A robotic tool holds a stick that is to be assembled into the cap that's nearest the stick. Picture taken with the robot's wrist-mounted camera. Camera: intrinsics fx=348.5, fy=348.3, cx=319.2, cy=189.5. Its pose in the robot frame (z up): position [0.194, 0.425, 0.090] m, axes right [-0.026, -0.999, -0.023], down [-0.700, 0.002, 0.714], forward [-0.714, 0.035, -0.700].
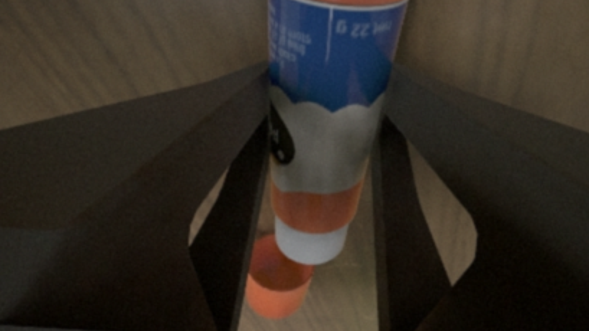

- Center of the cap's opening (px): (281, 260)
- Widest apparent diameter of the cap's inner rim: 64 px
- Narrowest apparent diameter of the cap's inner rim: 55 px
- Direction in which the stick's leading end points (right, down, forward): [-0.09, 0.70, 0.71]

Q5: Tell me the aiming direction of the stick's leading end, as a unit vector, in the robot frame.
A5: [-0.99, 0.11, 0.00]

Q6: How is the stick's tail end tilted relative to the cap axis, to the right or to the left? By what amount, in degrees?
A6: Left, 4.8 degrees

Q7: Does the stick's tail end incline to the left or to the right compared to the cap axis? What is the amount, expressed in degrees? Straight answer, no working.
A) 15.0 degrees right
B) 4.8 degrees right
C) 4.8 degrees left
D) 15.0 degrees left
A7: C

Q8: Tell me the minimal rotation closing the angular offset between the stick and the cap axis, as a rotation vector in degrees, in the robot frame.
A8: [0, 0, -5]

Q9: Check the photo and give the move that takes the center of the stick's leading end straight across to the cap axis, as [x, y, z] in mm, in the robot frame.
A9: [1.7, 8.3, -2.4]
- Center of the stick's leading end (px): (310, 234)

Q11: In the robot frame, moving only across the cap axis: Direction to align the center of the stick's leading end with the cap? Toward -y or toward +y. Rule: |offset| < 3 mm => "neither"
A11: +y
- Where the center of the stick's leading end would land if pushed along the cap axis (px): (301, 267)
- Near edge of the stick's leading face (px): (305, 264)
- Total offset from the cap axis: 8.8 mm
